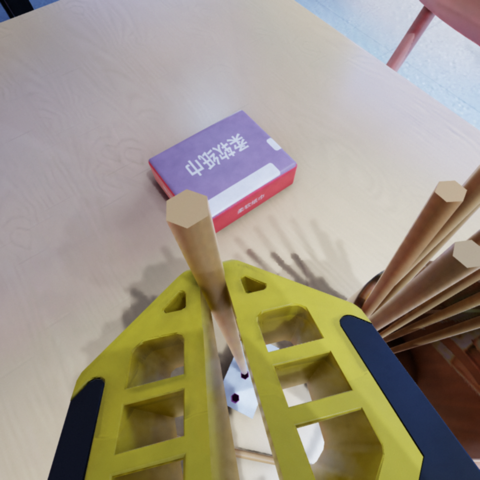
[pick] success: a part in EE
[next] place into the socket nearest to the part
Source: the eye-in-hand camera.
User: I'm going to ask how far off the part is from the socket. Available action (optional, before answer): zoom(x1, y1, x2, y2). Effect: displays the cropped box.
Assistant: zoom(180, 330, 280, 430)
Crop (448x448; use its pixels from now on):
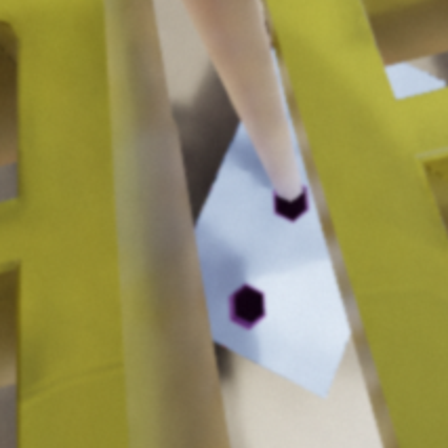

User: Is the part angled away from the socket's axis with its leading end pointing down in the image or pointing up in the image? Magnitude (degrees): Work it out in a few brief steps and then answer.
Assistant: Leading end at (289, 186)
50 mm back along its center line: (275, 145)
If it were straight, that would be at (291, 170)
The difference has a component of 25.3 px up in the image
At about 7.52 px/mm, that's 25.3 / 7.52 = 3.4 mm
Its rear end leans asin(3.4 / 50) = 4° that way, so its leading end points down in the image
=> 4 deg down

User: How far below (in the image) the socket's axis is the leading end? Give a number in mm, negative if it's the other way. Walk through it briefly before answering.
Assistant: Leading end at (289, 186), socket at (290, 200)
Gap along the axis ≈ 2.2 mm
Pushed straight in, it lands at (289, 187)
Its miss has a component of 13.0 px up in the image
Scale that way ≈ 6.19 px/mm
Offset = 13.0 / 6.19 = 2.1 mm
=> -2.1

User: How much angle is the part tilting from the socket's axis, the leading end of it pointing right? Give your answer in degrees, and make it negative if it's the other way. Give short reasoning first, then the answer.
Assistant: Leading end at (289, 186)
50 mm back along its center line: (275, 145)
If it were straight, that would be at (291, 170)
The difference has a component of 16.0 px left
At about 7.0 px/mm, that's 16.0 / 7.0 = 2.3 mm
Its rear end leans asin(2.3 / 50) = 3° that way, so its leading end points right
=> 3

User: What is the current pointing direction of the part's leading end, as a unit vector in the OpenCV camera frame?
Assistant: [0.05, 0.48, 0.87]
